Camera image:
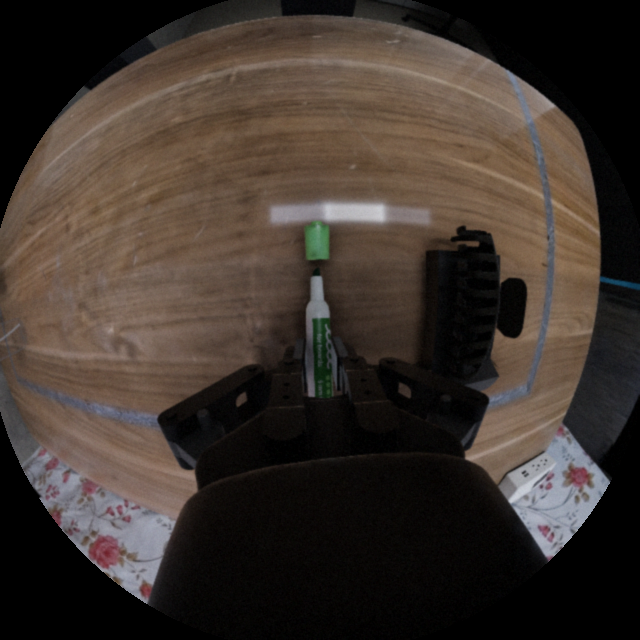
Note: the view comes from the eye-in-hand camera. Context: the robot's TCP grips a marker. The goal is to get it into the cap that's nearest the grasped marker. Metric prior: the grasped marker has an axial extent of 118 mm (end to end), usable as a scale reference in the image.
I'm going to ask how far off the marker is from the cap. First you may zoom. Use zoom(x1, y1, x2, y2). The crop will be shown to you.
zoom(270, 240, 370, 340)
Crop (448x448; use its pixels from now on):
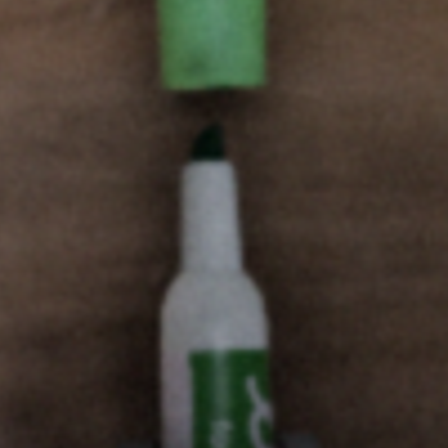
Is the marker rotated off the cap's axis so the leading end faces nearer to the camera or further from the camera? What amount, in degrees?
14° further
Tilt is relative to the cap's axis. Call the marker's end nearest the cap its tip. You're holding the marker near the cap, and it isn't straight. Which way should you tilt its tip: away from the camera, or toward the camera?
toward
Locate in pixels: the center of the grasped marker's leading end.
(211, 123)
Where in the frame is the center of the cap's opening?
(214, 87)
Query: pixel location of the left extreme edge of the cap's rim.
(182, 88)
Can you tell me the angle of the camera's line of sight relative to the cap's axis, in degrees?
89
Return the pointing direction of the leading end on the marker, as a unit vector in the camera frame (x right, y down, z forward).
[-0.04, -1.00, 0.00]
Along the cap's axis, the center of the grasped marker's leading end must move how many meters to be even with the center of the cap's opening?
0.006 m
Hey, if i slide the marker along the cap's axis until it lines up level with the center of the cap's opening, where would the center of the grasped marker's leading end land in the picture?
(210, 88)
